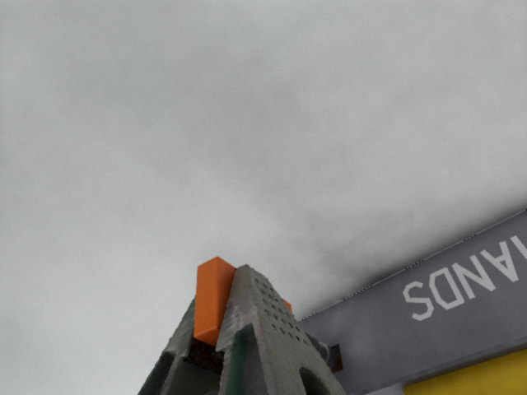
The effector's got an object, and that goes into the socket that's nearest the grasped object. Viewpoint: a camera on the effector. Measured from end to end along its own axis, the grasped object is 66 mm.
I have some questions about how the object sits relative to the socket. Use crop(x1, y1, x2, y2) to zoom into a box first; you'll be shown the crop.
crop(270, 295, 370, 395)
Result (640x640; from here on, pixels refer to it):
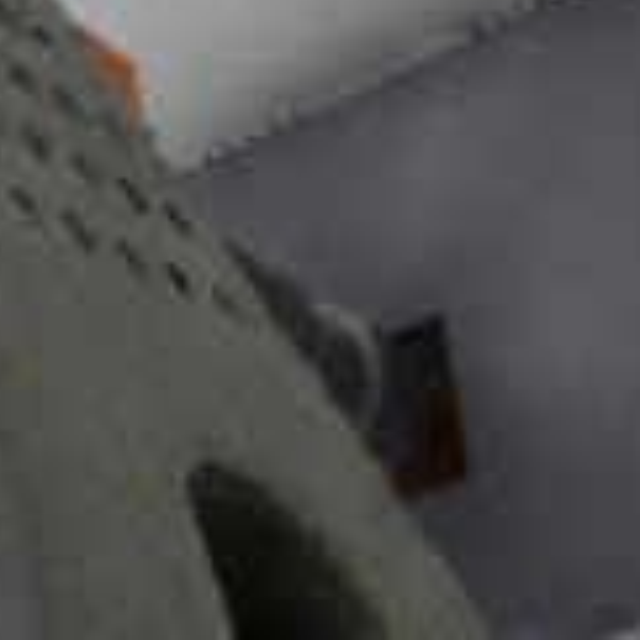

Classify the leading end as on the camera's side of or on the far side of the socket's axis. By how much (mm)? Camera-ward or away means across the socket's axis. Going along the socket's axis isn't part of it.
Camera's side, 0.4 mm

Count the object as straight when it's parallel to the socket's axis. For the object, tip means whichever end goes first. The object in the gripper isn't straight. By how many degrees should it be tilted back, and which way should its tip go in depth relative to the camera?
13°, tip toward the camera

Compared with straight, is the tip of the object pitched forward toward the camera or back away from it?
The tip is pitched back away from the camera.
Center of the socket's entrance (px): x=390, y=418
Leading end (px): x=367, y=408
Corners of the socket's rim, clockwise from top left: x=316, y=366, x=443, y=312, x=471, y=477, x=335, y=528
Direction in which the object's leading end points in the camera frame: [0.57, 0.54, 0.62]
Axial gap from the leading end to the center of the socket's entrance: 2.5 mm
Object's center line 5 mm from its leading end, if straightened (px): x=312, y=377
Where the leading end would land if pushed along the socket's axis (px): x=394, y=423
